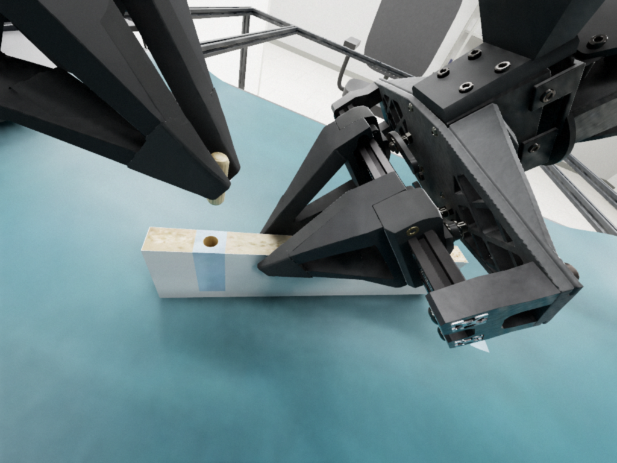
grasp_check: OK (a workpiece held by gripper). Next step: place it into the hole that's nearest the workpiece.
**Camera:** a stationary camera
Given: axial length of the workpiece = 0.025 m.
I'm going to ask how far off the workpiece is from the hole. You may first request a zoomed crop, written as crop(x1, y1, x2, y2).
crop(190, 100, 350, 260)
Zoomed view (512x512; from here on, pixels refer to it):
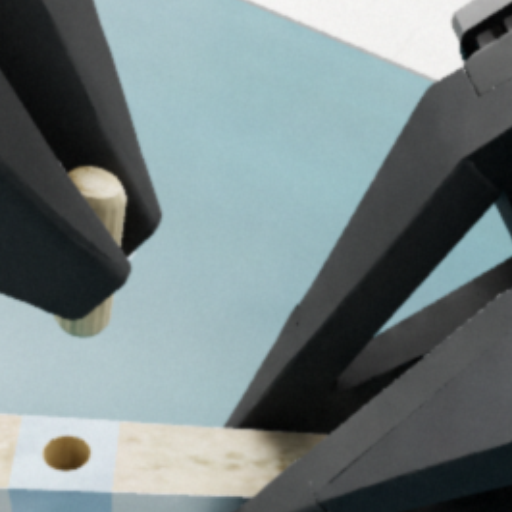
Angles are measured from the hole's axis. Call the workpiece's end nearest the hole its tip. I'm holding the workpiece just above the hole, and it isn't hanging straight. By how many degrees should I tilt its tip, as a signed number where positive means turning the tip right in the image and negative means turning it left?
3°
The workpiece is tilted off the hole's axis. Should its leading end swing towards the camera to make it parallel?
Yes
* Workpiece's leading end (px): (81, 322)
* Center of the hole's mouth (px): (67, 453)
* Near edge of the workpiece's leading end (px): (81, 341)
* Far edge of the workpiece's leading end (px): (81, 303)
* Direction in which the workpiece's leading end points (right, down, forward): [-0.34, 0.62, 0.71]
